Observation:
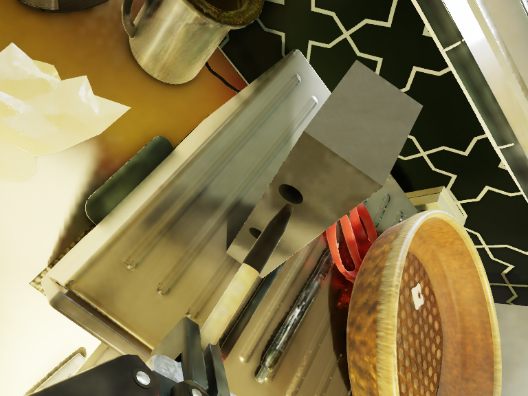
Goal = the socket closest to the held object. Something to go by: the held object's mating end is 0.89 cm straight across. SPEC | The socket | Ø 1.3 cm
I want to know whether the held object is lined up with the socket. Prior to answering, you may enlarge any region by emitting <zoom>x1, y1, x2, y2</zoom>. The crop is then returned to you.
<zoom>260, 160, 360, 260</zoom>
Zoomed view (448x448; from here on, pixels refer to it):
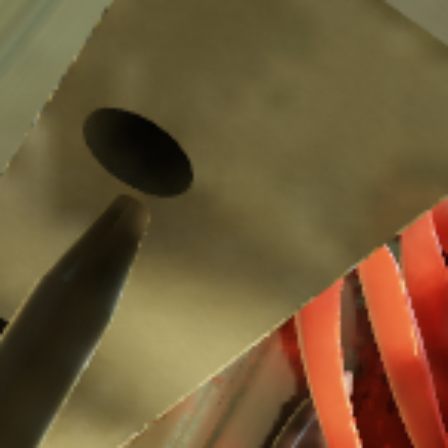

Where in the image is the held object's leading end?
[134, 204]

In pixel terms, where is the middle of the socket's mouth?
[137, 153]

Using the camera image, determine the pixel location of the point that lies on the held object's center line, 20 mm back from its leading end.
[34, 365]

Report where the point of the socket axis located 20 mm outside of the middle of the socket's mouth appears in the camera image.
[40, 297]

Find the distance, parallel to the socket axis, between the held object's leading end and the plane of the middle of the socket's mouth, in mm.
5.1 mm

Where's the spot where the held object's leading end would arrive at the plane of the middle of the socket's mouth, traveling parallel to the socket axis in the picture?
[157, 169]

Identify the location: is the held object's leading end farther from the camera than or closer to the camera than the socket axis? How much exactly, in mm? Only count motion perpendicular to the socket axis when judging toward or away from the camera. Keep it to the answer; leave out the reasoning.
farther, 0.4 mm

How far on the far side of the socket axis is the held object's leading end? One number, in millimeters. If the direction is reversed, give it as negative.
+0.4

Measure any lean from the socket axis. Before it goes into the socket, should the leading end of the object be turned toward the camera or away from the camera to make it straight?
away

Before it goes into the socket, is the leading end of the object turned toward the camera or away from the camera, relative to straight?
toward
